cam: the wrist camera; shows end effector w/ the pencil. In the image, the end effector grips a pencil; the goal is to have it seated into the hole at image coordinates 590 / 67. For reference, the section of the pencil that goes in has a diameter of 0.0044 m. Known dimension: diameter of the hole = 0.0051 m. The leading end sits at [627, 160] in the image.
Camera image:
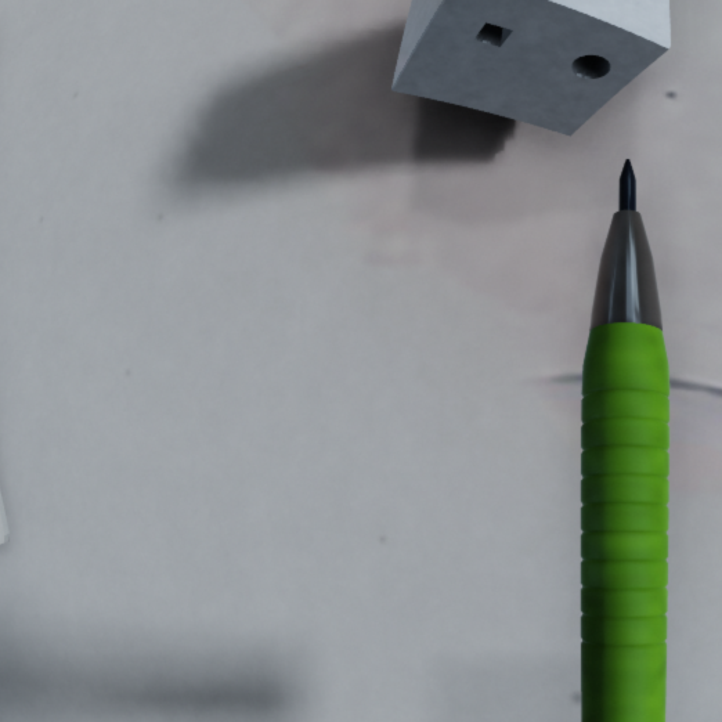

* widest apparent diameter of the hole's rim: 39 px
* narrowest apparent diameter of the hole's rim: 24 px
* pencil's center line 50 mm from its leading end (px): [622, 571]
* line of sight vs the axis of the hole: 46°
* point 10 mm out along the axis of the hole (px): [588, 119]
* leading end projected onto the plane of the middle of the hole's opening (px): [628, 58]
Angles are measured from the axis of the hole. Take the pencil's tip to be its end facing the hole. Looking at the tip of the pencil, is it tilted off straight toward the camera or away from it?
Toward
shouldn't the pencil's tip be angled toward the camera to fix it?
no
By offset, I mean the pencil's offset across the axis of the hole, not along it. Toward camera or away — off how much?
1.9 mm toward the camera.
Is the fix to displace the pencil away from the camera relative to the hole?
Yes
